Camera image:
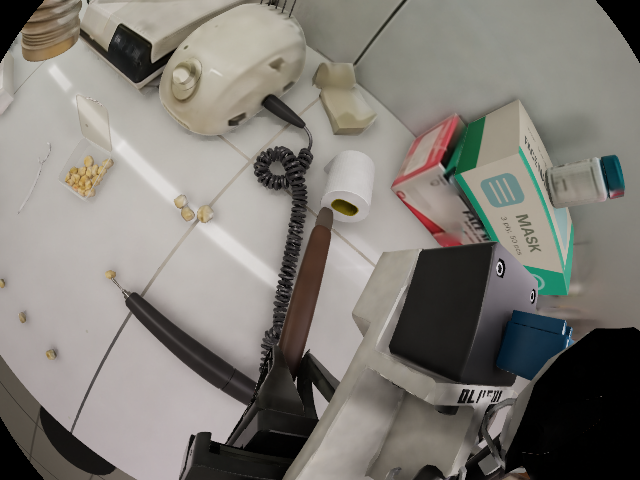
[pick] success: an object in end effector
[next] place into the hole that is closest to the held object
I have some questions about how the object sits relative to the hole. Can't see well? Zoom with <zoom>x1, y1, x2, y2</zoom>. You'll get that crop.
<zoom>280, 170, 390, 280</zoom>
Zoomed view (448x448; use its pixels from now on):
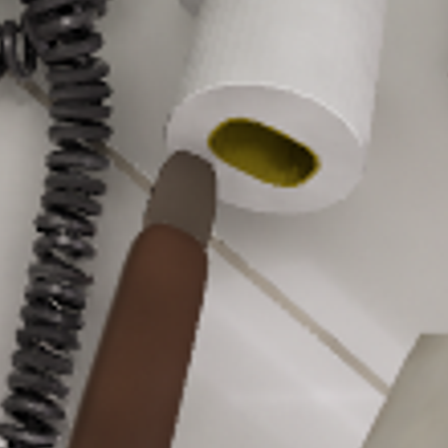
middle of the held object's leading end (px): (196, 156)
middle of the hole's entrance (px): (263, 153)
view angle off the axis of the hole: 52 deg
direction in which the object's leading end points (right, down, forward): [0.22, -0.82, 0.52]
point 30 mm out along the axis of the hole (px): (238, 269)
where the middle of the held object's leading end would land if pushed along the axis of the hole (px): (197, 152)
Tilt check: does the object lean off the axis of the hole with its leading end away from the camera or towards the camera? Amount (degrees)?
2 deg away
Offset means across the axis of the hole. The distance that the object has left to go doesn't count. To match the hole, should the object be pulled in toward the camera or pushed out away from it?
Pulled in
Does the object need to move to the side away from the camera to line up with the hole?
No
